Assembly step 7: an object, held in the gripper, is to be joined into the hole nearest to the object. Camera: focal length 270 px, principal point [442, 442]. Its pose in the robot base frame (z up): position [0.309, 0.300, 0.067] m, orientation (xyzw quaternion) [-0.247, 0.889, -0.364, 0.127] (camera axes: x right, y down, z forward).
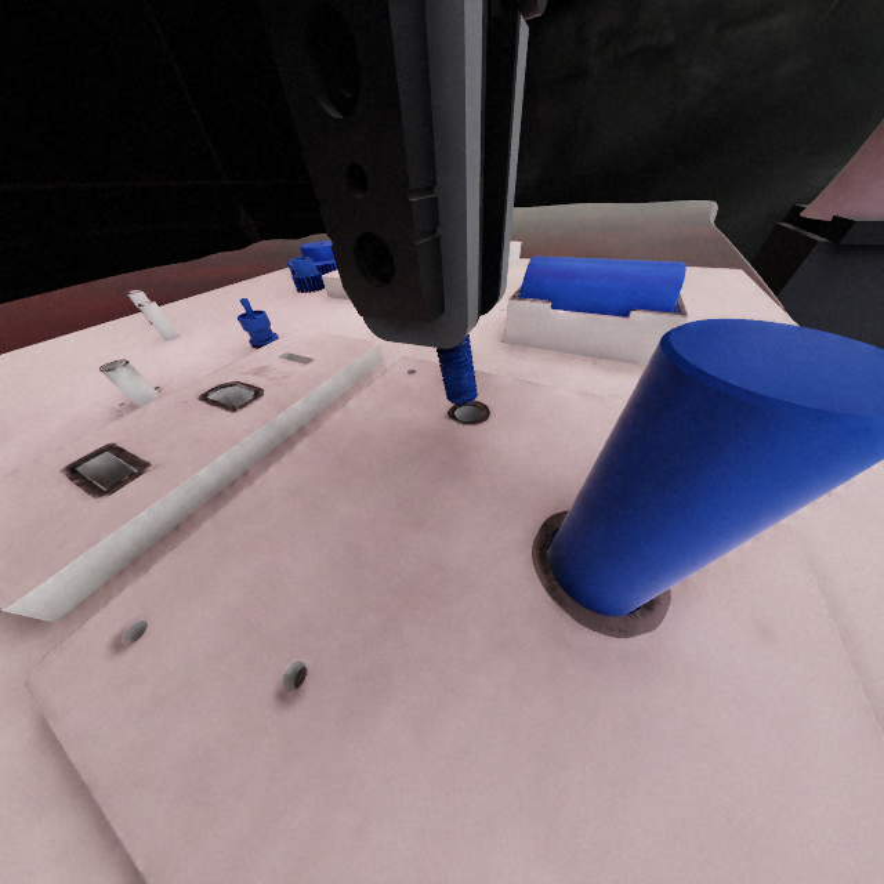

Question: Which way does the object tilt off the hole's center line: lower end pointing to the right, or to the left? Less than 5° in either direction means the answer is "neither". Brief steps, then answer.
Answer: Lower end at [462, 396]
10 mm back along its center line: [455, 360]
If it were straight, that would be at [462, 361]
The difference has a component of 6.8 px to the left
At about 4.21 px/mm, that's 6.8 / 4.21 = 1.6 mm
Its tail end leans asin(1.6 / 10) = 9° that way, so its lower end points to the right
Final answer: right
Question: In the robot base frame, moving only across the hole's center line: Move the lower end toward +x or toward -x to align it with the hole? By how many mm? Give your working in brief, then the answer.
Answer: Move to the right ≈ 2.0 mm, along [-0.88, -0.47, 0.00]
Move further from the camera ≈ 6.1 mm, along [0.47, -0.88, 0.00]
x: 2.0 × -0.88 + 6.1 × 0.47 = 1.1 mm
Final answer: +x, 1.1 mm
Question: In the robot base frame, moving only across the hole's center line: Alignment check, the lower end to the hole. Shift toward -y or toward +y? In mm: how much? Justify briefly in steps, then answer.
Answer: Move to the right ≈ 2.0 mm, along [-0.88, -0.47, 0.00]
Move further from the camera ≈ 6.1 mm, along [0.47, -0.88, 0.00]
y: 2.0 × -0.47 + 6.1 × -0.88 = -6.3 mm
Final answer: -y, 6.3 mm
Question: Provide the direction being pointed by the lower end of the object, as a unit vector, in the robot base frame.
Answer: [-0.18, -0.01, -0.98]
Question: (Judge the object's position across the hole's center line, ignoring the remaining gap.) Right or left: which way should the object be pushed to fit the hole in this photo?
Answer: It should be pushed to the right.
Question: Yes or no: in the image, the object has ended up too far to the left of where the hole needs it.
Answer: Yes
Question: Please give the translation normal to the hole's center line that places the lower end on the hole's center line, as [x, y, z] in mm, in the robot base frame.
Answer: [1.1, -6.3, 0.0]
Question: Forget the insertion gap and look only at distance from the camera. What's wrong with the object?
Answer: Too close to the camera.
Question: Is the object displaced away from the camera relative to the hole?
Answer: No
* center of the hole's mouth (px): [469, 412]
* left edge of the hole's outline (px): [454, 412]
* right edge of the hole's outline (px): [483, 412]
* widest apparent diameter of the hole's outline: 29 px
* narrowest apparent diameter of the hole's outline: 18 px
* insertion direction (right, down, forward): [0.05, 0.71, 0.70]
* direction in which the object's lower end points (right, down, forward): [0.20, 0.75, 0.63]
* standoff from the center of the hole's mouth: 10.1 mm
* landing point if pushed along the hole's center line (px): [461, 425]
